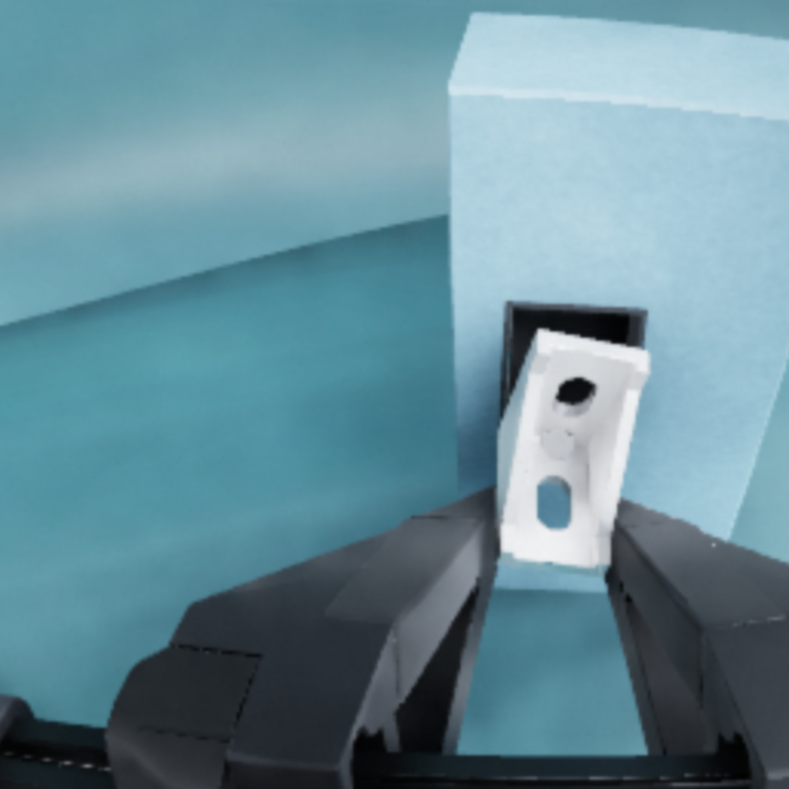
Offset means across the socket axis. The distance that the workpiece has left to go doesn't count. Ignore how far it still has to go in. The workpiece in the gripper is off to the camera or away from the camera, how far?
To the camera, 3 mm.
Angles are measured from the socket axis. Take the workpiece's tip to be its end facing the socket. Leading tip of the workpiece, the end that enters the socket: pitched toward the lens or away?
Toward the lens
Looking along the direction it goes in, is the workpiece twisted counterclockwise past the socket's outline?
No.
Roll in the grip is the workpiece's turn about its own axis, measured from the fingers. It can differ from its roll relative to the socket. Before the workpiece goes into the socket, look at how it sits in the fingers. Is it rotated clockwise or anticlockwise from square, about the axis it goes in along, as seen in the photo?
It's rotated clockwise from square.
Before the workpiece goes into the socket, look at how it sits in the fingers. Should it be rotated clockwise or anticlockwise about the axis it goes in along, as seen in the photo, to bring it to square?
It should be rotated anticlockwise.
